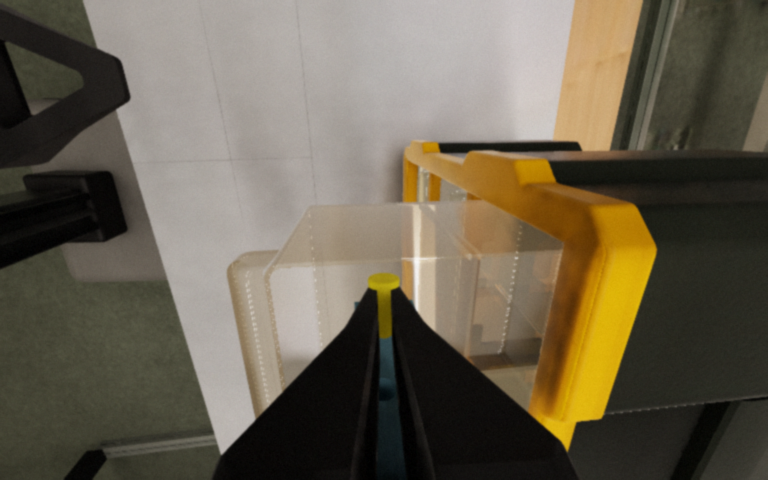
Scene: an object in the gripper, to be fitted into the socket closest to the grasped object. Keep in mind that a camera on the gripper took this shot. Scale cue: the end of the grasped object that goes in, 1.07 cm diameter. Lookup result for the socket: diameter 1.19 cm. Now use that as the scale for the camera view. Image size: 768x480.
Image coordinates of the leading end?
(383, 336)
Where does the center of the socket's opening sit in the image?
(382, 389)
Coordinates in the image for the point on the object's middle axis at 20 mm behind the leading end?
(383, 288)
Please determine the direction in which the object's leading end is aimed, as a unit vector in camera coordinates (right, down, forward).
[0.00, 0.97, 0.24]
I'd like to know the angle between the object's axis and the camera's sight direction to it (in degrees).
58.3°
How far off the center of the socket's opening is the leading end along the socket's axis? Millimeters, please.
26 mm
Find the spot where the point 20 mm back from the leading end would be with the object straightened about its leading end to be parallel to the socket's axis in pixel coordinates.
(384, 290)
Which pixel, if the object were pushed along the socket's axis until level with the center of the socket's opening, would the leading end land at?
(382, 388)
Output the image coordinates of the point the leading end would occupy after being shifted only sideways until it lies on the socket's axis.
(383, 337)
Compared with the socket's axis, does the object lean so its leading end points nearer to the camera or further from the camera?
nearer
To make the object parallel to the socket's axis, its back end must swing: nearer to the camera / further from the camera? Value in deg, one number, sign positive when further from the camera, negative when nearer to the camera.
-6.1
